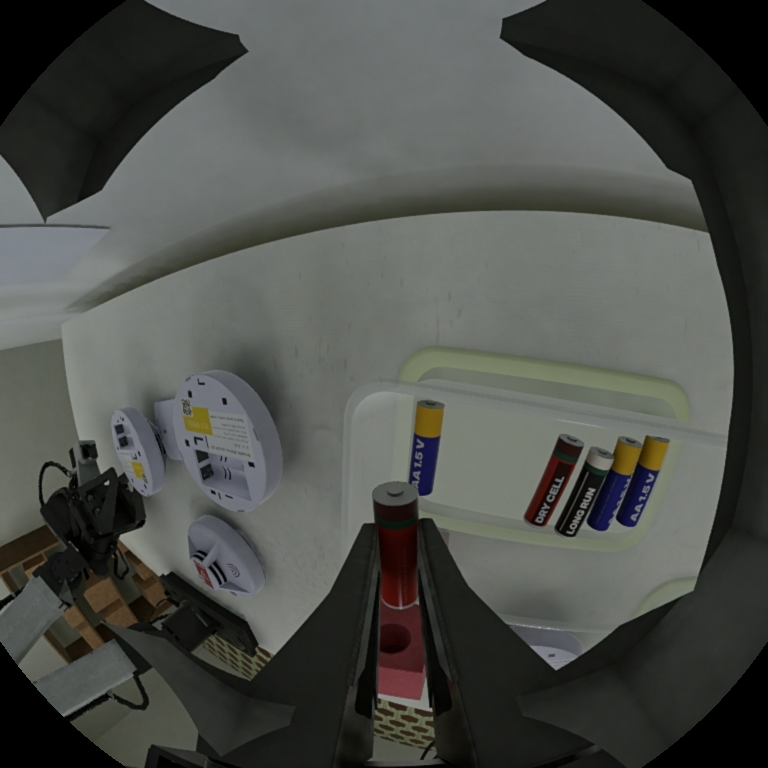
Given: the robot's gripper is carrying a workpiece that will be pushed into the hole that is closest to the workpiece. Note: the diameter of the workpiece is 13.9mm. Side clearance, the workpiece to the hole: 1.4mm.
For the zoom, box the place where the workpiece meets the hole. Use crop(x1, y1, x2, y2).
crop(280, 510, 490, 720)
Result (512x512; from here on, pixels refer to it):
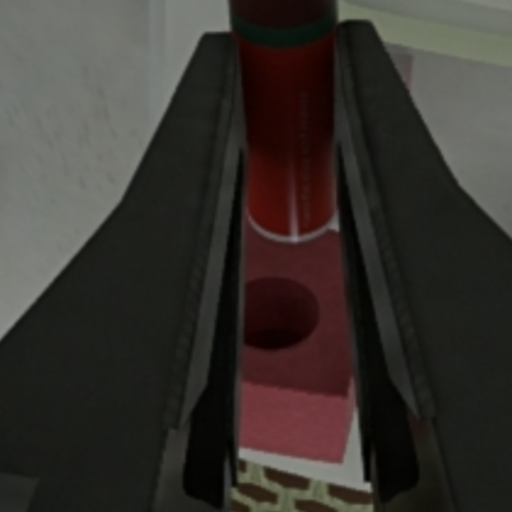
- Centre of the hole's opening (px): [271, 312]
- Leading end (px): [292, 209]
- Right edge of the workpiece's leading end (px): [337, 206]
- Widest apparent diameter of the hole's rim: 97 px
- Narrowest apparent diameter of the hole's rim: 72 px
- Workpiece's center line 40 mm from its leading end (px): [284, 15]
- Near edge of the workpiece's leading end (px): [294, 243]
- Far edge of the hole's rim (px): [270, 276]
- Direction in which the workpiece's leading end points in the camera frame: [0.05, 0.97, 0.22]
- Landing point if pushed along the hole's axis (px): [295, 299]
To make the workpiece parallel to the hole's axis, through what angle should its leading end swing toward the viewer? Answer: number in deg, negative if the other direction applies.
1
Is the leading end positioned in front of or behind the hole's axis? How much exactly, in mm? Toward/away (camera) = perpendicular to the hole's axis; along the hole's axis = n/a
Behind, 3 mm
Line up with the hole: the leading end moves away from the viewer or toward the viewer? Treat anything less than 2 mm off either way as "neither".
Toward
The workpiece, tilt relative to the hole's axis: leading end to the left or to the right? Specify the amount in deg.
0°
